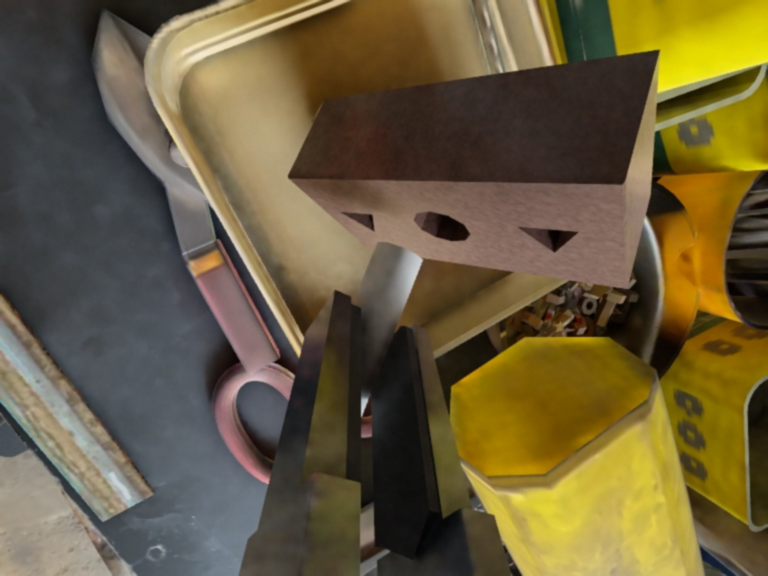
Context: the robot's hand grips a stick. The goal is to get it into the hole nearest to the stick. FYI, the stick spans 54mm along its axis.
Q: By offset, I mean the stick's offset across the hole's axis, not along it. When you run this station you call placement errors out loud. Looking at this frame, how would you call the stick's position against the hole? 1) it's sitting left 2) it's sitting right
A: 1

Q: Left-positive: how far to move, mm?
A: -7.5 mm

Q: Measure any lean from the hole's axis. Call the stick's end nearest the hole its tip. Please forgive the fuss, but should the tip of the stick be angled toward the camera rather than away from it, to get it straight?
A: No

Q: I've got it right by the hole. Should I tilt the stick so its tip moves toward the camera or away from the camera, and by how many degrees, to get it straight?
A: Tip away from the camera, 5°

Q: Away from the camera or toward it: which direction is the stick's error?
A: Toward the camera.
